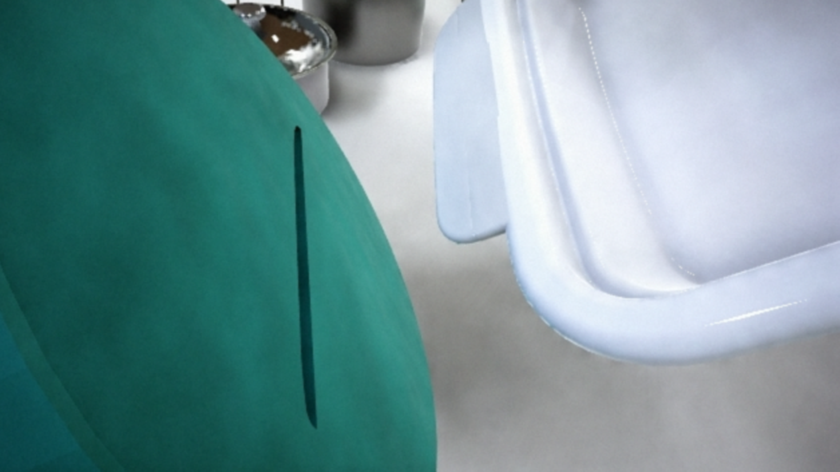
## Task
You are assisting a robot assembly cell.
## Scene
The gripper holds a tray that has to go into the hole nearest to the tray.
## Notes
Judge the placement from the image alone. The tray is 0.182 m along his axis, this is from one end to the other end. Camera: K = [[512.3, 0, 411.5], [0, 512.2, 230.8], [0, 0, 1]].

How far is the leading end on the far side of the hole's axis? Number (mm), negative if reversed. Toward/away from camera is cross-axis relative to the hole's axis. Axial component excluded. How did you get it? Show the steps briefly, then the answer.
Leading end at (434, 124), hole at (301, 235)
Gap along the axis ≈ 33.3 mm
Pushed straight in, it lands at (272, 207)
Its miss has a component of 12.4 px to the near side
Scale that way ≈ 2.15 px/mm
Offset = 12.4 / 2.15 = 5.8 mm
Answer: -5.8
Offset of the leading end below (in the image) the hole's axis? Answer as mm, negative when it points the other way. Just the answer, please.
-7.3
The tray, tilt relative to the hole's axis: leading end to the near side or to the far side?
far side
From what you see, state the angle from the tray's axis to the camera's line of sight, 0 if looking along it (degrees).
67
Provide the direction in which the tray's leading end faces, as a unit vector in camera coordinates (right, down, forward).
[-0.76, 0.39, 0.51]
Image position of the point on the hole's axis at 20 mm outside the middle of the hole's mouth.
(390, 192)
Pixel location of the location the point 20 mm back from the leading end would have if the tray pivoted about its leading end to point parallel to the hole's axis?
(543, 68)
